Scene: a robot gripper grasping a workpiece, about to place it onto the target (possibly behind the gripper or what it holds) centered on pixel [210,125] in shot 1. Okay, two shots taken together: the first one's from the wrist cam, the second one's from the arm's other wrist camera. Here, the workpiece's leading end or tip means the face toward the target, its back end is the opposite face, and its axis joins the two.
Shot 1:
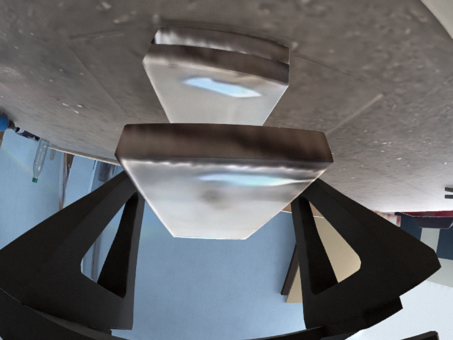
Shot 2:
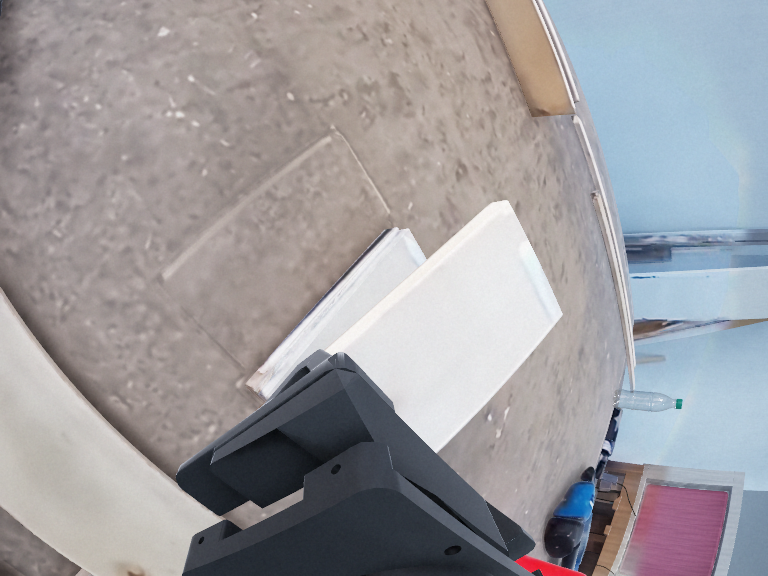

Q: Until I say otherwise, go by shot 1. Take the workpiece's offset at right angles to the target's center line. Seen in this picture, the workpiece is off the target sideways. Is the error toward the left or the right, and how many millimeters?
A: Toward the right, 14.6 mm
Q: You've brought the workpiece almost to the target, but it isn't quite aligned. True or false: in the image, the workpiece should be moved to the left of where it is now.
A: True
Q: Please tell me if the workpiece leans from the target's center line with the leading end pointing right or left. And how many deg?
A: left, 9 degrees
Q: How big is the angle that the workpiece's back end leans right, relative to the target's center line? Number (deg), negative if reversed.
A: 9
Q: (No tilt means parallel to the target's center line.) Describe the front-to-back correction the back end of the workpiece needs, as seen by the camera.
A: Leaning away from the camera
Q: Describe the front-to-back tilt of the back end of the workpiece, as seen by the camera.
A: Leaning toward the camera
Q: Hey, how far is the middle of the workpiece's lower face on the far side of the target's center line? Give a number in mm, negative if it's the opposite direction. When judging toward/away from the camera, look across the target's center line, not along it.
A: -17.5
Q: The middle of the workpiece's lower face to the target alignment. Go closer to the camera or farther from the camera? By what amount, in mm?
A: farther, 17.5 mm
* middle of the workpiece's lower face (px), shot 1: (214, 200)
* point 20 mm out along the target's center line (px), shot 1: (205, 148)
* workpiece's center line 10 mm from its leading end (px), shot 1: (214, 214)
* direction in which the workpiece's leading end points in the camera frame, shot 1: [-0.01, -0.87, 0.49]
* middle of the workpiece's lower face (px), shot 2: (427, 355)
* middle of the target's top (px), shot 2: (379, 342)
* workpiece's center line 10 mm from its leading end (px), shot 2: (437, 360)
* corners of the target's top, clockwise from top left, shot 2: (409, 226), (453, 305), (345, 469), (264, 396)
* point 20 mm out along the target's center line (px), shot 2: (401, 345)
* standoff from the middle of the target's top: 59.1 mm
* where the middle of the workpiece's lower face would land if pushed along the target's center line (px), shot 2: (352, 345)
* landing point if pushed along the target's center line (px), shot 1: (230, 121)
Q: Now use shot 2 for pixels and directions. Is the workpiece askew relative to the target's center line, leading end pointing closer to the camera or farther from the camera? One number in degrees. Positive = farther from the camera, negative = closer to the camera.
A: 21
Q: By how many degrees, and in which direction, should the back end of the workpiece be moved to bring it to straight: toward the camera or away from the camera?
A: 21°, away from the camera
